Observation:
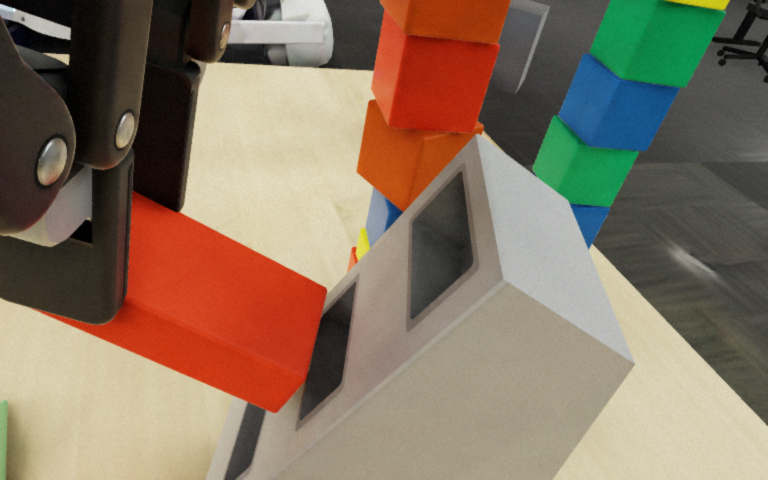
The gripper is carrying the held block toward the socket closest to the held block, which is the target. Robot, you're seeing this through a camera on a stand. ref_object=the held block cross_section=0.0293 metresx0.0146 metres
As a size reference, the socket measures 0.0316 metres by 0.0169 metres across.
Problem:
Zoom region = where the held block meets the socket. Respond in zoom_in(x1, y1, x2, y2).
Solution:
zoom_in(80, 150, 410, 480)
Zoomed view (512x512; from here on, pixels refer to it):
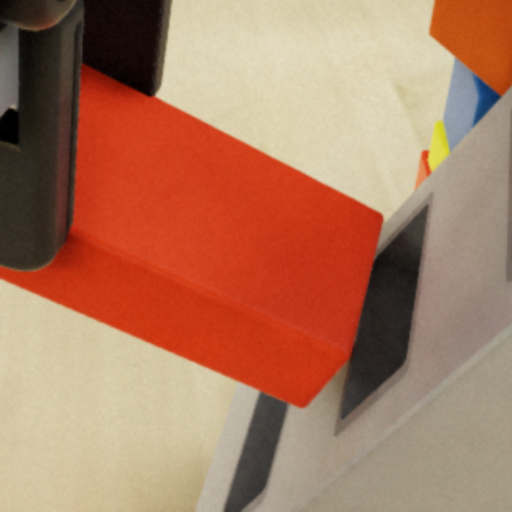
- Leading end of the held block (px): (348, 307)
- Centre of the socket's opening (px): (387, 304)
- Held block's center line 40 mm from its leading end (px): (91, 185)
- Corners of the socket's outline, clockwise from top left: (429, 201), (405, 362), (339, 422), (373, 260)
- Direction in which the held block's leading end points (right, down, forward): [0.84, 0.47, 0.26]
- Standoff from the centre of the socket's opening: 4.3 mm
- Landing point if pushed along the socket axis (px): (372, 319)

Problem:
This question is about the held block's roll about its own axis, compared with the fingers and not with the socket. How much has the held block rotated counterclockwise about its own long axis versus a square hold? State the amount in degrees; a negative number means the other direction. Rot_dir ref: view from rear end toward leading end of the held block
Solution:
1.1

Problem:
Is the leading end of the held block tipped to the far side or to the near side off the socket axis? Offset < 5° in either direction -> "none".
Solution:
none

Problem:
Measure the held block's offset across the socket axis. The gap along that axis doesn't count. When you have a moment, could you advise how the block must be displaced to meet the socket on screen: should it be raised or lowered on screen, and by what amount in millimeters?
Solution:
Raised, 2.9 mm

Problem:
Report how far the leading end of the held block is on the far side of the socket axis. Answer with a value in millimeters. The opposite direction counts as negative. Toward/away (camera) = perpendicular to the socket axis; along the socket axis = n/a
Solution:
3.0

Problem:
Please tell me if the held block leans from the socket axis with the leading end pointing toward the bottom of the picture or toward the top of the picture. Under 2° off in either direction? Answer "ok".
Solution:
ok

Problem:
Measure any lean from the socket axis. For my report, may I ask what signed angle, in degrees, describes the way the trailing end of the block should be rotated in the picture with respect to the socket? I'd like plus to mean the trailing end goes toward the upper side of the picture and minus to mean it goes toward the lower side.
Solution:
+1.5°
